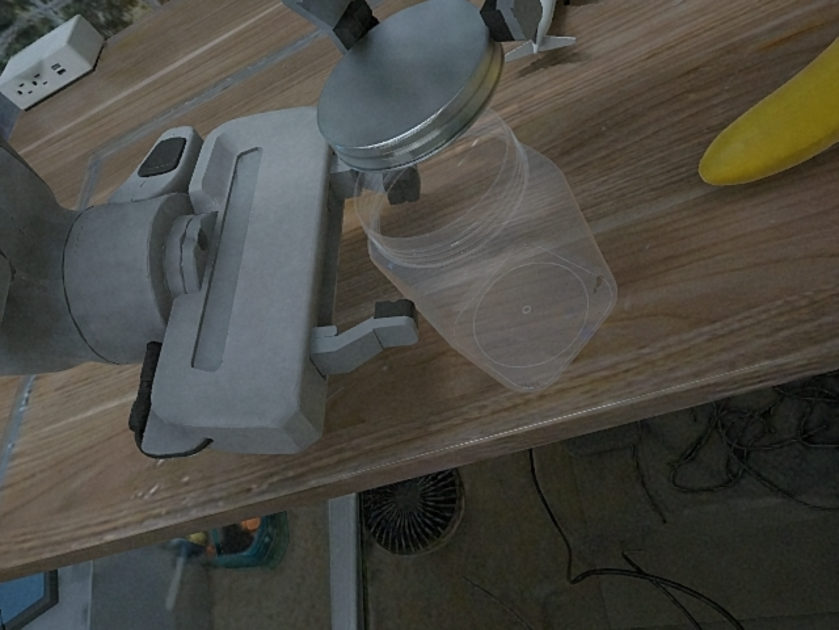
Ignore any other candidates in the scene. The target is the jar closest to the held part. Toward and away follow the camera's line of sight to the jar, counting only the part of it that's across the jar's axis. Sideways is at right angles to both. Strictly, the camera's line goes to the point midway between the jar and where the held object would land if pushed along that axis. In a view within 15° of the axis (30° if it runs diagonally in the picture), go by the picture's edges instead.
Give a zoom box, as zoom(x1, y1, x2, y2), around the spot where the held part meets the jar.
zoom(270, 20, 590, 340)
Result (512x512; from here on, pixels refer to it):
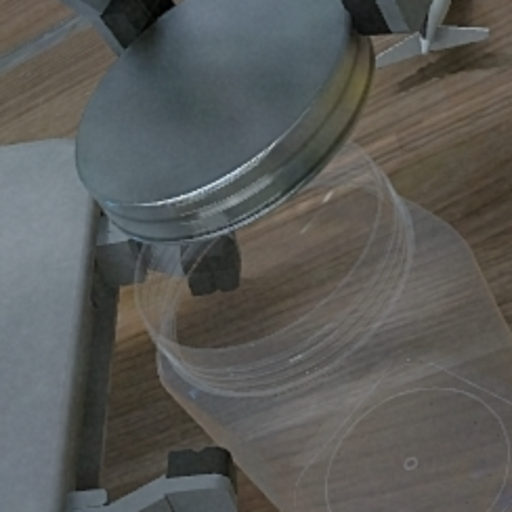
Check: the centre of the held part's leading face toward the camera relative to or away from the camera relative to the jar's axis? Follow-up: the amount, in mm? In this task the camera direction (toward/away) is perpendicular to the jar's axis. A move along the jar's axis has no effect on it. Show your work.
Lower end at x=231, y=121, jar at x=252, y=236
Gap along the axis ≈ 20.4 mm
Pushed straight on, it lands at x=265, y=174
Its miss has a component of 43.4 px away from the camera
Scale that way ≈ 2.26 px/mm
Offset = 43.4 / 2.26 = 19.2 mm
=> away, 19.2 mm
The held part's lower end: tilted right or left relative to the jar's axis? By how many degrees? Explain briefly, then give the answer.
Lower end at x=231, y=121
10 mm back along its center line: x=213, y=94
If it were straight, that would be at x=213, y=94
The difference has a component of 0.9 px left
At about 3.89 px/mm, that's 0.9 / 3.89 = 0.2 mm
Its rear end leans asin(0.2 / 10) = 1° that way, so its lower end points right
=> right, 1°
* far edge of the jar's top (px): x=207, y=166
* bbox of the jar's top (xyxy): [133, 130, 382, 353]
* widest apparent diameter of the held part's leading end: 319 px
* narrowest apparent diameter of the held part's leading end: 179 px
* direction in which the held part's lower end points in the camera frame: [0.48, 0.48, 0.73]
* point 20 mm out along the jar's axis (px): x=217, y=186
